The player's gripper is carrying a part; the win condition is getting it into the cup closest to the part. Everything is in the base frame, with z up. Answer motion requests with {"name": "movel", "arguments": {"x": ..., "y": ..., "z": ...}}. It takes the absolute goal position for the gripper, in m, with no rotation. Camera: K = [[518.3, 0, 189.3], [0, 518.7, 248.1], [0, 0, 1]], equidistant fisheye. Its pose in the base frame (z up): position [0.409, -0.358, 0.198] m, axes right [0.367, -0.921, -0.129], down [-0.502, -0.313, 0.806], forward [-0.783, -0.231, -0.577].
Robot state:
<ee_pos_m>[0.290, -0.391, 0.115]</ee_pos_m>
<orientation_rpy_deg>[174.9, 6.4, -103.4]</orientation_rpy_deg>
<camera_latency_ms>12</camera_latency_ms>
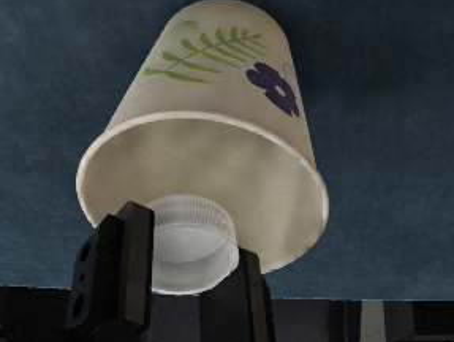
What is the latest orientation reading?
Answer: [174.9, 6.4, -103.4]
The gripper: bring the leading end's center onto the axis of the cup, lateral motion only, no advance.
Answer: {"name": "movel", "arguments": {"x": 0.297, "y": -0.394, "z": 0.115}}
